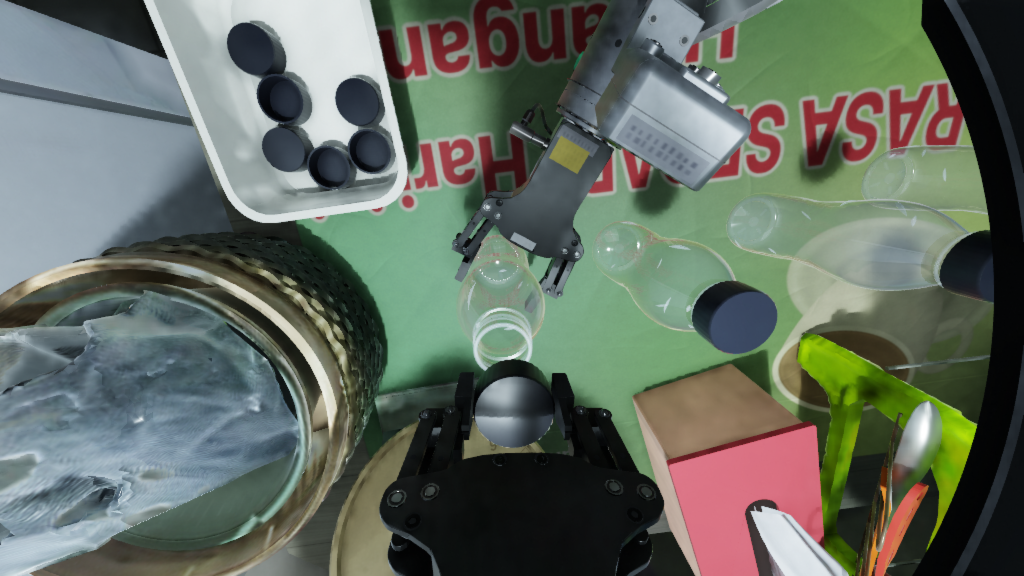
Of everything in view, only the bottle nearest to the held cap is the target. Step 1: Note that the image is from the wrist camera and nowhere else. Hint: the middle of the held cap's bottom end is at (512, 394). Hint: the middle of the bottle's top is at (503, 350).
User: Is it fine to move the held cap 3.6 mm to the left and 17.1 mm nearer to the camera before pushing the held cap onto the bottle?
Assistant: No. Swing the held cap's tail end 6° further from the camera, pivoting on its leading end. Then make that move, and push it straight on.

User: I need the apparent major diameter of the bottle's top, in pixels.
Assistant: 59 px

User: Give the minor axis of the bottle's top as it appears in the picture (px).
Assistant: 52 px

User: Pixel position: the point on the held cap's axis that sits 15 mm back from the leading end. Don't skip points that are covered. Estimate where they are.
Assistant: (514, 409)

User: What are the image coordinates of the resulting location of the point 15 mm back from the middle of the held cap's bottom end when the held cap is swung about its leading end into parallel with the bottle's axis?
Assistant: (514, 412)

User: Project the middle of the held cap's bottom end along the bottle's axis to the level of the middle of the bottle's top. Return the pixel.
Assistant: (511, 376)

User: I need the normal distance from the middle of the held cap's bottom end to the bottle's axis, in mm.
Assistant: 17.5 mm
